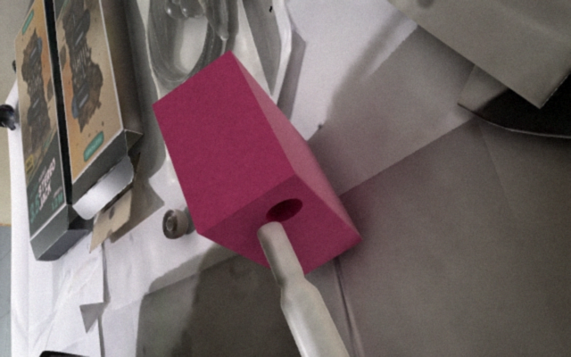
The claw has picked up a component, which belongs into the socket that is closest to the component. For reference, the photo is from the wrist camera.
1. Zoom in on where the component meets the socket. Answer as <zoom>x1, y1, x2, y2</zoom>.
<zoom>190, 177, 370, 357</zoom>
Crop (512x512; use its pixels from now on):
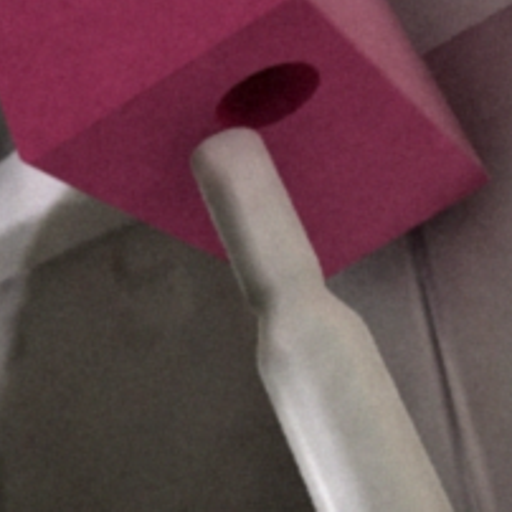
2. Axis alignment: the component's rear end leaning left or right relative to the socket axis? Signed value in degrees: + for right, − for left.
-0.3
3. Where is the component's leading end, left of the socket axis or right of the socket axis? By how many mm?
Left, 5.0 mm
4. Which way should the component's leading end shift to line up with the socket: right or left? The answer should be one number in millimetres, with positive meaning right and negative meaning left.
5.0
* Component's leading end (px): (223, 146)
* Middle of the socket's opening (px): (267, 97)
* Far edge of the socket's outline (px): (277, 121)
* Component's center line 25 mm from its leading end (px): (351, 434)
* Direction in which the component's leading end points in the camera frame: [-0.38, -0.76, 0.53]
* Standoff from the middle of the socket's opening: 2.5 mm
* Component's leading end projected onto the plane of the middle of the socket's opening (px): (211, 122)
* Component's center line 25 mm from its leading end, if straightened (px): (353, 434)
